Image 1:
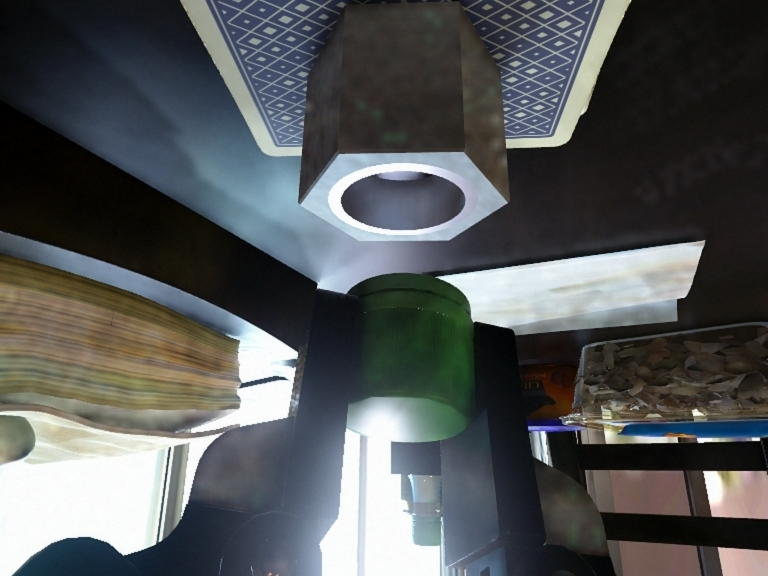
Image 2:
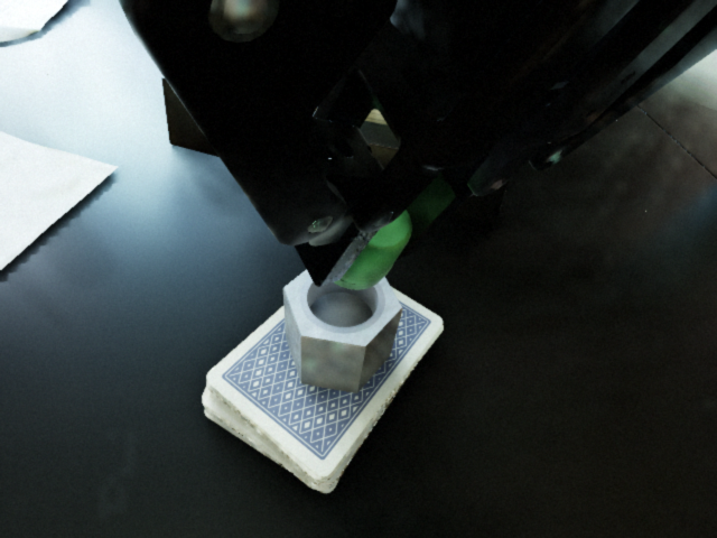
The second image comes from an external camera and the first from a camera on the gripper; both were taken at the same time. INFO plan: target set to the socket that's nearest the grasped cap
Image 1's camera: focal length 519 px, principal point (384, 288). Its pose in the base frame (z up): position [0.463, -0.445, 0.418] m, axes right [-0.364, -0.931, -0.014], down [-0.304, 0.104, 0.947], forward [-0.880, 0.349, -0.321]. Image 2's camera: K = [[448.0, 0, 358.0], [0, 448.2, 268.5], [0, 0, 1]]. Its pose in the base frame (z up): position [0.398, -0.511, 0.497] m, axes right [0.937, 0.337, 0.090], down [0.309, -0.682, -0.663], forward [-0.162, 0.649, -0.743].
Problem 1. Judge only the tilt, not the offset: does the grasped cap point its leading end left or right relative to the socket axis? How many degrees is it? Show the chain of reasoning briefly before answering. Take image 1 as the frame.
Leading end at (406, 309)
20 mm back along its center line: (402, 407)
If it were straight, that would be at (405, 414)
The difference has a component of 3.7 px left
At about 5.6 px/mm, that's 3.7 / 5.6 = 0.7 mm
Its back end leans asin(0.7 / 20) = 2° that way, so its leading end points right
Answer: Right, 2°
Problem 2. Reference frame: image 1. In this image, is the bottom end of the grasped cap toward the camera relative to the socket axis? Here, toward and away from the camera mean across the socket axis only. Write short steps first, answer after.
Image 1: leading end at (406, 309), socket at (402, 204)
Image 2: leading end at (350, 257), socket at (342, 297)
Let g be the gap along the axis, d the offset away from image 1's camera, and s the offset to the right in image 1
s ≈ 0.7 mm
In image 1 it looks 20.4 mm out along the axis: 0.88 g + 0.47 d = 20.4
In image 2 it looks 1.3 mm across the axis (right is positive): -0.81 d - 0.58 s = 1.3
Solving: g = 24.3 mm, d = -2.1 mm
Answer: Yes
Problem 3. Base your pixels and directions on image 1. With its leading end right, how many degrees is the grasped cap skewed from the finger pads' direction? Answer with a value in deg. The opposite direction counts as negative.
0
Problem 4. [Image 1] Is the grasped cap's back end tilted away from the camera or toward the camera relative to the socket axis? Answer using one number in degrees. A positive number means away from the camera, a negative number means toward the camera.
-15
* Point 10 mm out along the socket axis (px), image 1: (402, 246)
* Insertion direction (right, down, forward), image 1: [0.01, -0.95, 0.32]
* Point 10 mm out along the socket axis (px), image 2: (344, 280)
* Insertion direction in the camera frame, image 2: [-0.09, 0.66, 0.74]
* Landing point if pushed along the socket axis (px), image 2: (345, 301)
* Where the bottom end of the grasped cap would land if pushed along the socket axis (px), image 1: (406, 199)
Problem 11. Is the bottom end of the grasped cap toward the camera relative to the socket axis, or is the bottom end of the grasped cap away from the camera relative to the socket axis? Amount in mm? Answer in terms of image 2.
Toward, 1.8 mm
